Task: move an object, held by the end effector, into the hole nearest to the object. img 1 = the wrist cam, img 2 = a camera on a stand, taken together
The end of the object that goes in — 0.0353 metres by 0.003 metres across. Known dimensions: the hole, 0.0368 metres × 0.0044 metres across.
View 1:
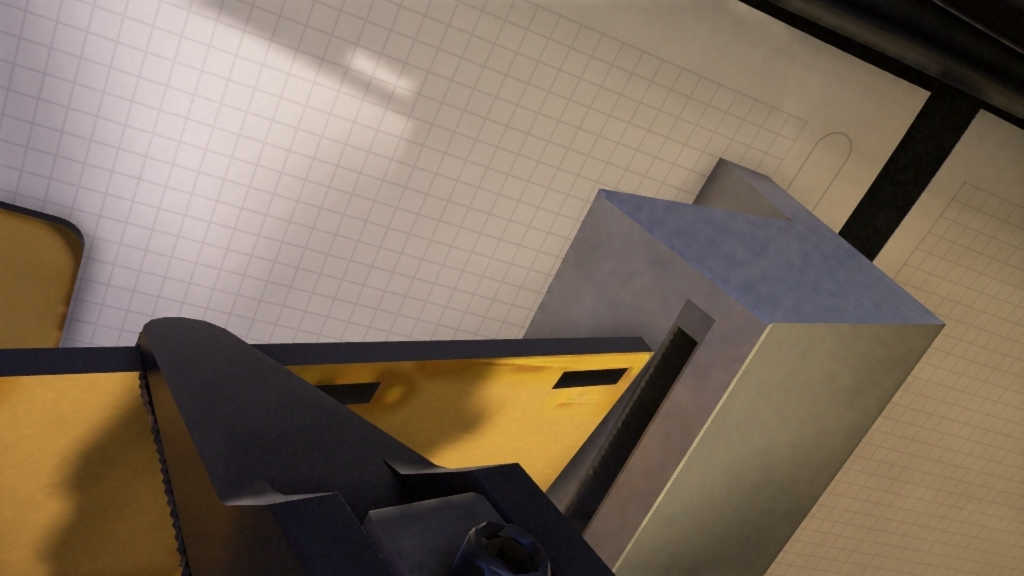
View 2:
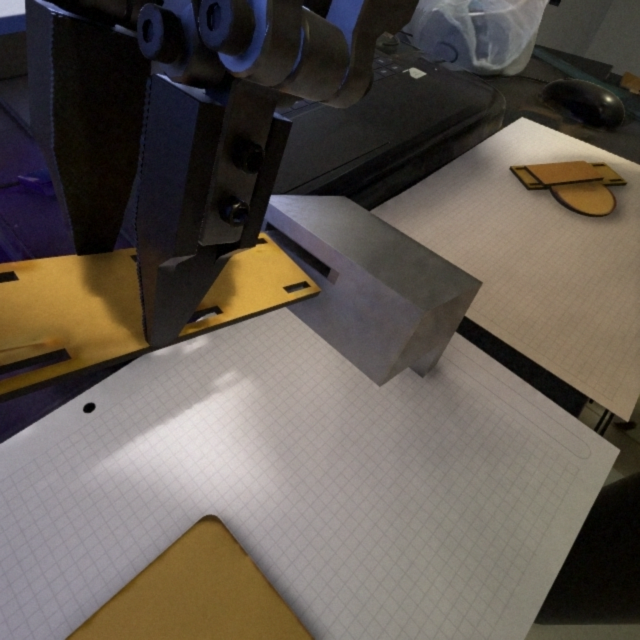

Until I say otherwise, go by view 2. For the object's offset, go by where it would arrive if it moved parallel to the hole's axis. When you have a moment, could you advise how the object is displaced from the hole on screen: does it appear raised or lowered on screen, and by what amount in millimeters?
Lowered, 5.2 mm

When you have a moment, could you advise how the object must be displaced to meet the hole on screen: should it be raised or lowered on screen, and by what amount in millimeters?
Raised, 5.2 mm

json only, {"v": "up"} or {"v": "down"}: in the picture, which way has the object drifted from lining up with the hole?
{"v": "down"}

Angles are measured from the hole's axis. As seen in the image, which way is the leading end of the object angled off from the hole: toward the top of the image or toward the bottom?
top

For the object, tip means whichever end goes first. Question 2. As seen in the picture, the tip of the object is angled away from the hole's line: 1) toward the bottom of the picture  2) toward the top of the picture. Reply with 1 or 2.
2

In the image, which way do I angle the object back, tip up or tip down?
Tip down

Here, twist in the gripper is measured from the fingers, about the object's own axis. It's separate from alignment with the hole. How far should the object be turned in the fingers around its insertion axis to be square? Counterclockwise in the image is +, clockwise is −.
9°

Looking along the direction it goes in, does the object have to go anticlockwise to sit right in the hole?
Yes

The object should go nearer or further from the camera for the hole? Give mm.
Nearer, 1.1 mm.

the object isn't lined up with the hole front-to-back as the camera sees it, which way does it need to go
forward, toward the camera

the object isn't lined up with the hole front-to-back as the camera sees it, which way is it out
back, away from the camera
